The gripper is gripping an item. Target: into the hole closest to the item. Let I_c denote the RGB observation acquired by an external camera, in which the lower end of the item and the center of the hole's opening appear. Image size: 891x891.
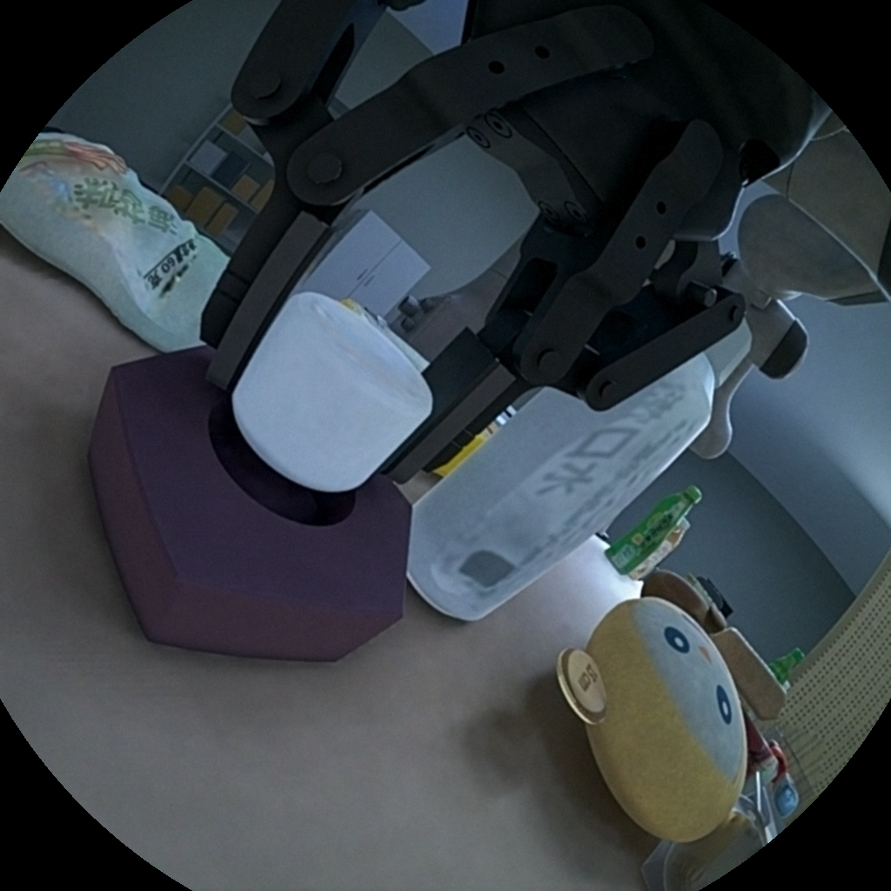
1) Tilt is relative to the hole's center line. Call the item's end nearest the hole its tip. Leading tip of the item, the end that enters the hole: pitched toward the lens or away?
Away

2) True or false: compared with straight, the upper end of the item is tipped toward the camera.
True

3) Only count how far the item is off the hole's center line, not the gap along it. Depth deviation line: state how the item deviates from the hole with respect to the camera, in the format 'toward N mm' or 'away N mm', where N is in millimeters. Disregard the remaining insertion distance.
away 6.9 mm

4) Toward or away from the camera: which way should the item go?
Toward the camera

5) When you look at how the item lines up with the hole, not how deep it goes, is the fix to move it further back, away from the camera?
No
